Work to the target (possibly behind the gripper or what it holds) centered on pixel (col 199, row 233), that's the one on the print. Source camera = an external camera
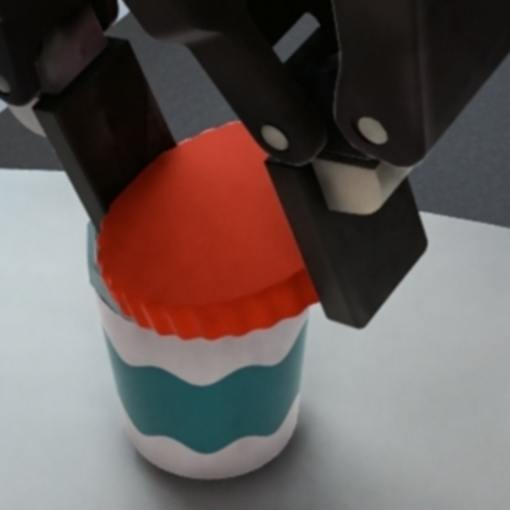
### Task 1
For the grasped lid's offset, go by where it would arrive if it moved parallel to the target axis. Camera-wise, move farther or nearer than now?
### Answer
Farther

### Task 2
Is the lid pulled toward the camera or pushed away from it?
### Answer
pulled

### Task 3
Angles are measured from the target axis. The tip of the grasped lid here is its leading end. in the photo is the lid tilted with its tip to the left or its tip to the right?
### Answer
right

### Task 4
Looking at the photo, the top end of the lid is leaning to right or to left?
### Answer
left

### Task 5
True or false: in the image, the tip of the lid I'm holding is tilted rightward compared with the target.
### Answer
True

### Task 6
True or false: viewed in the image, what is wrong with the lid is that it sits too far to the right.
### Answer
True

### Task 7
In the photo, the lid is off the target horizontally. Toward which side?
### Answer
The right side

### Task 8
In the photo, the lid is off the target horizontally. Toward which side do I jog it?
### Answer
The left side
